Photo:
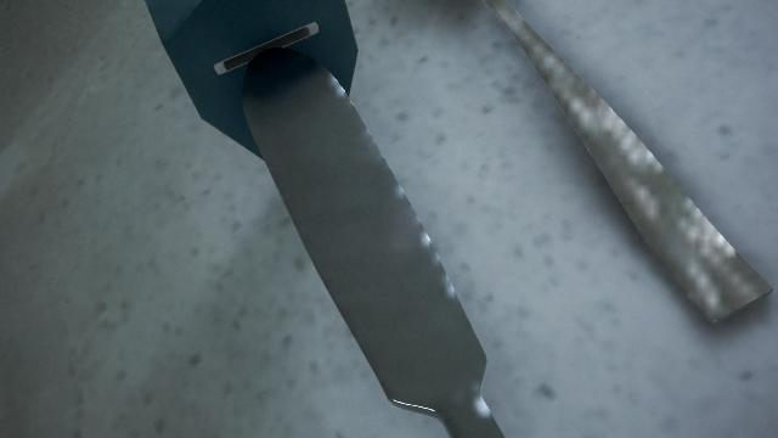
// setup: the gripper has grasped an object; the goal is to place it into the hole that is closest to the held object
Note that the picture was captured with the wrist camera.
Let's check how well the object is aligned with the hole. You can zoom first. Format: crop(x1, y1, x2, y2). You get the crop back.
crop(110, 0, 410, 300)
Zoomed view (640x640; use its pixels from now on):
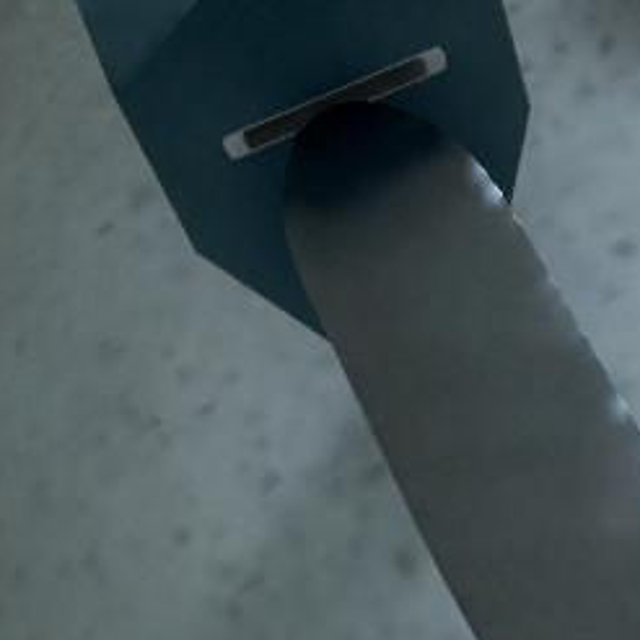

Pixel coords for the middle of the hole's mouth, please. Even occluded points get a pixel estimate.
(336, 102)

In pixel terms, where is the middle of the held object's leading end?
(336, 107)

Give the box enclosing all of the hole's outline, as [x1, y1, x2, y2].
[239, 54, 430, 151]

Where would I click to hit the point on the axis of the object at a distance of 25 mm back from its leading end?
(414, 257)

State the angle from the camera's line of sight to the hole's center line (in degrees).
39°

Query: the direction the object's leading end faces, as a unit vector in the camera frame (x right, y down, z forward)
[-0.41, -0.74, 0.54]

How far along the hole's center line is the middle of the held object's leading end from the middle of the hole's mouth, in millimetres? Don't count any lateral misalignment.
1 mm

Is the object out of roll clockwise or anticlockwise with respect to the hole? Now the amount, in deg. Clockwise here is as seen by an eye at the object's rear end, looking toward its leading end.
Clockwise, 7°

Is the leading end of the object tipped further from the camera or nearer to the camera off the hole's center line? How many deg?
Nearer, 4°
